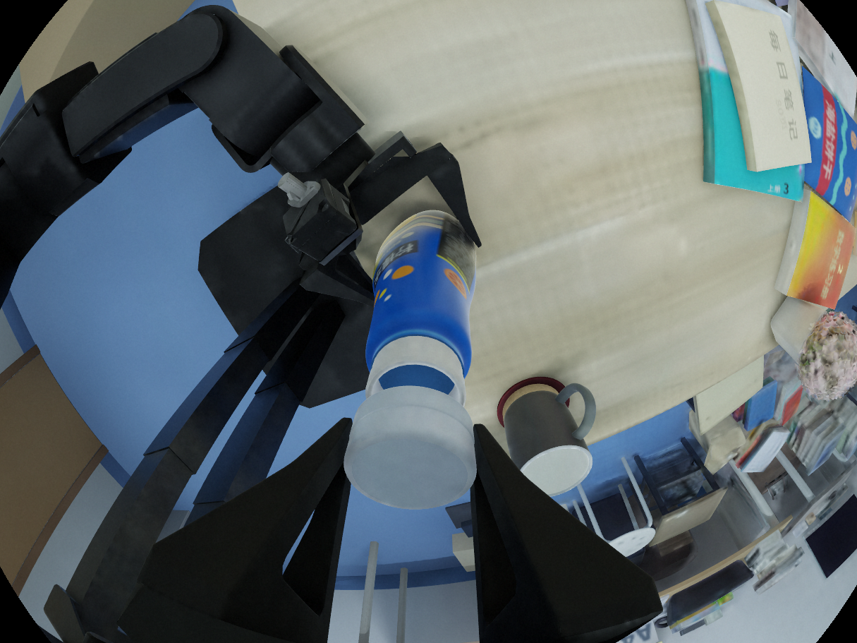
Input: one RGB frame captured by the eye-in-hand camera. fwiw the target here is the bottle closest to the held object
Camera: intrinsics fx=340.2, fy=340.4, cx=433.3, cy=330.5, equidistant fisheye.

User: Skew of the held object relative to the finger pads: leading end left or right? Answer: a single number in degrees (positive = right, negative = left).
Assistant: 0

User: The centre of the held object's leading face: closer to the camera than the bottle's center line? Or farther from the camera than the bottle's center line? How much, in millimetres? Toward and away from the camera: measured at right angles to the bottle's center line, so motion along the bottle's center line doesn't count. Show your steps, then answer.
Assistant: Leading end at (413, 431), bottle at (415, 400)
Gap along the axis ≈ 7.1 mm
Pushed straight on, it lands at (413, 417)
Its miss has a component of 16.6 px farther from the camera
Scale that way ≈ 2.12 px/mm
Offset = 16.6 / 2.12 = 7.8 mm
Final answer: Farther, 7.8 mm

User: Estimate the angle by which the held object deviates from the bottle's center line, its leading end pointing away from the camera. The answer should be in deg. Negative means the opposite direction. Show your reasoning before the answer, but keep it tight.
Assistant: If it were straight, the held object would be seen about 45° from end-on
It's seen about 46° from end-on
Its back end leans 46 - 45 = 1° farther from the camera, so its leading end points closer to the camera
Final answer: -1

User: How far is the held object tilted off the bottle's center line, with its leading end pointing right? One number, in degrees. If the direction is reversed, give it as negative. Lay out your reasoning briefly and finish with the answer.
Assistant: Leading end at (413, 431)
20 mm back along its center line: (409, 477)
If it were straight, that would be at (410, 477)
The difference has a component of 0.7 px left
At about 3.34 px/mm, that's 0.7 / 3.34 = 0.2 mm
Its back end leans asin(0.2 / 20) = 1° that way, so its leading end points right
Final answer: 1
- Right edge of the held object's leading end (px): (472, 434)
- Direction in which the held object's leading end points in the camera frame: [0.01, -0.48, 0.88]
